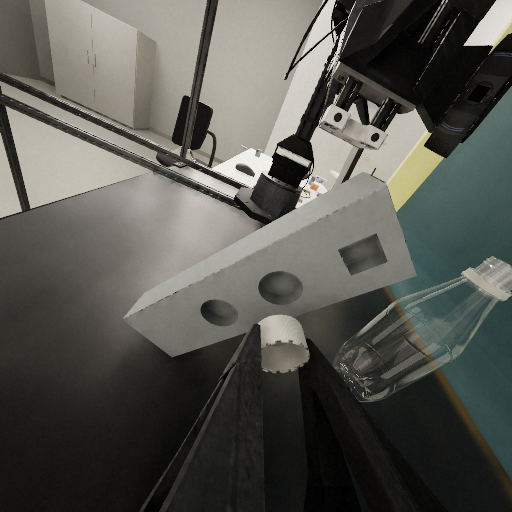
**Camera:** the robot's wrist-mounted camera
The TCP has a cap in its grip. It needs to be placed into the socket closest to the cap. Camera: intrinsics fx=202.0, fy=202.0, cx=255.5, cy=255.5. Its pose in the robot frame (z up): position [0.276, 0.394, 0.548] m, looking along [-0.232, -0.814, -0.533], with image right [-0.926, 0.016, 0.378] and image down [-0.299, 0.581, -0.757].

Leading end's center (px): [277, 330]
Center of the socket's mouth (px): [280, 289]
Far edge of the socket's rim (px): [279, 304]
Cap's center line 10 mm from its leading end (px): [279, 344]
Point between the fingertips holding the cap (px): [280, 332]
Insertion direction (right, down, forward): [0.12, -0.53, 0.84]
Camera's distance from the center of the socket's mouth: 14.4 cm
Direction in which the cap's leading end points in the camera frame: [-0.03, -0.53, 0.85]
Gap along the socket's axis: 25.6 mm
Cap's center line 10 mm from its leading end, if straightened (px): [277, 344]
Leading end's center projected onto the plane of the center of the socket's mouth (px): [278, 300]

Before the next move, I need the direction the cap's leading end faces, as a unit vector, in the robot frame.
[-0.01, -1.00, -0.06]

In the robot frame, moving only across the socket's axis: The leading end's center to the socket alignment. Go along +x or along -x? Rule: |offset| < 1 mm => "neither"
+x

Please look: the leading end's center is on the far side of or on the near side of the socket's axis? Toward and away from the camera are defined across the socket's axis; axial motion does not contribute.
Far side

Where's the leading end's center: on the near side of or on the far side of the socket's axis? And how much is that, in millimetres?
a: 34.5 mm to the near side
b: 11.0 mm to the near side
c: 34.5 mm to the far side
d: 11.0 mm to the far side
d

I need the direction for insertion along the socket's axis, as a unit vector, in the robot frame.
[-0.14, -0.99, 0.00]

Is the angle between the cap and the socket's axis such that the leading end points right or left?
Left

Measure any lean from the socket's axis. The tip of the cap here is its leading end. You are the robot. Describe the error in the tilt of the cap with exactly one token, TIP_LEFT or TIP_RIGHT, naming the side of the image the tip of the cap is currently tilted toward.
TIP_LEFT
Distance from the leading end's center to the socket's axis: 11.1 mm
